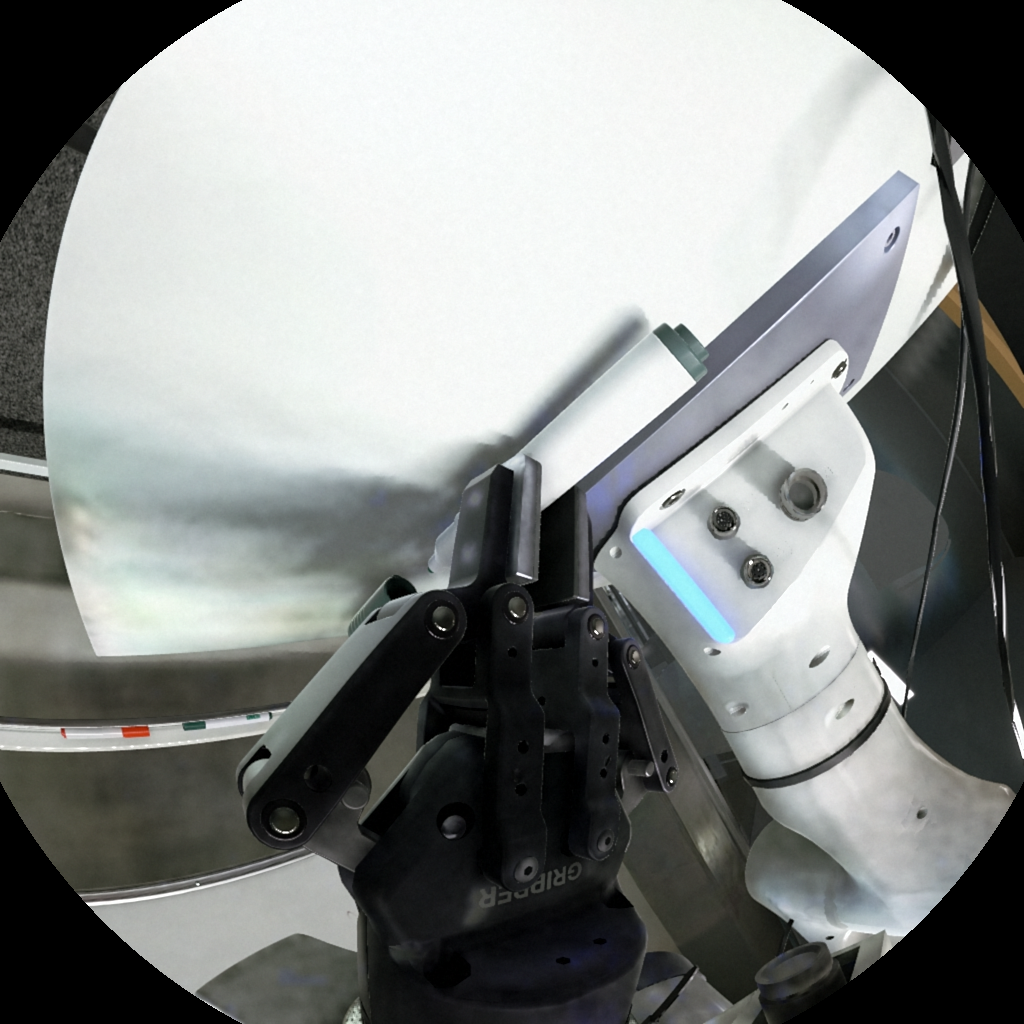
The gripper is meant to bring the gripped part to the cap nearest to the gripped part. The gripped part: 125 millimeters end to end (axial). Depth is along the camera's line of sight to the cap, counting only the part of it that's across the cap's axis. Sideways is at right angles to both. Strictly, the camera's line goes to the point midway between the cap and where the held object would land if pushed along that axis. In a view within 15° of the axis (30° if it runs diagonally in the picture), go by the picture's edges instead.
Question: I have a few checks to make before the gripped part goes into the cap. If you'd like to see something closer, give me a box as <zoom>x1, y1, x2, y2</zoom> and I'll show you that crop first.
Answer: <zoom>350, 530, 450, 630</zoom>
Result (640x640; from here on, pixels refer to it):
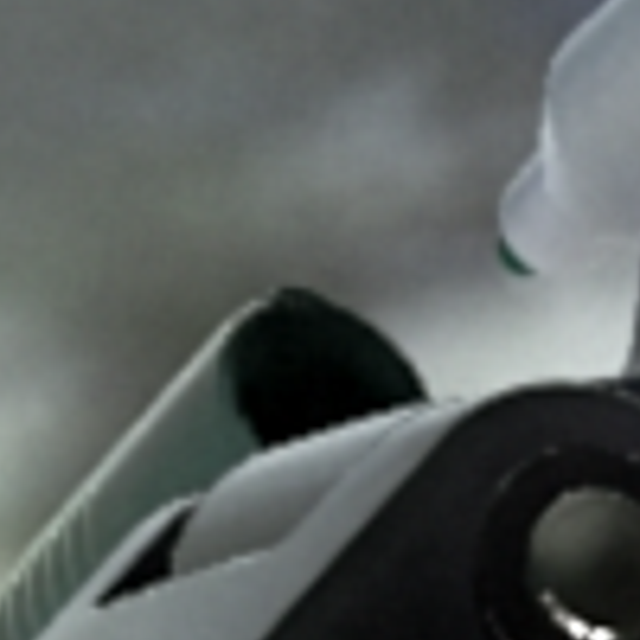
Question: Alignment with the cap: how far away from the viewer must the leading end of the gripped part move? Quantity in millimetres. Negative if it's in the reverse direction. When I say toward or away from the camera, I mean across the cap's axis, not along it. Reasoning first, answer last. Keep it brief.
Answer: Leading end at (513, 260), cap at (335, 401)
Gap along the axis ≈ 18.0 mm
Pushed straight in, it lands at (372, 402)
Its miss has a component of 25.6 px away from the viewer
Scale that way ≈ 10.52 px/mm
Offset = 25.6 / 10.52 = 2.4 mm
Answer: -2.4
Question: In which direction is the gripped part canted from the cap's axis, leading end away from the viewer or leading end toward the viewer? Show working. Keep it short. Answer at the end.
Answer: Leading end at (513, 260)
10 mm back along its center line: (598, 185)
If it were straight, that would be at (601, 172)
The difference has a component of 10.5 px toward the viewer
At about 10.16 px/mm, that's 10.5 / 10.16 = 1.0 mm
Its tail end leans asin(1.0 / 10) = 6° that way, so its leading end points away from the viewer
Answer: away
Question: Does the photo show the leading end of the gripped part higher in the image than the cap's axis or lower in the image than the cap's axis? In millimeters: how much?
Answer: 1.8 mm lower
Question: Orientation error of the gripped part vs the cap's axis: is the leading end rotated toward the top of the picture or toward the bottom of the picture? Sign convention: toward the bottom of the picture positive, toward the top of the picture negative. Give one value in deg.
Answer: -2
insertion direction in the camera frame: [-0.65, 0.62, 0.45]
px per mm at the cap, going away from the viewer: 10.6
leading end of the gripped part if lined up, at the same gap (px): (475, 258)
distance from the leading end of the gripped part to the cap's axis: 3.0 mm
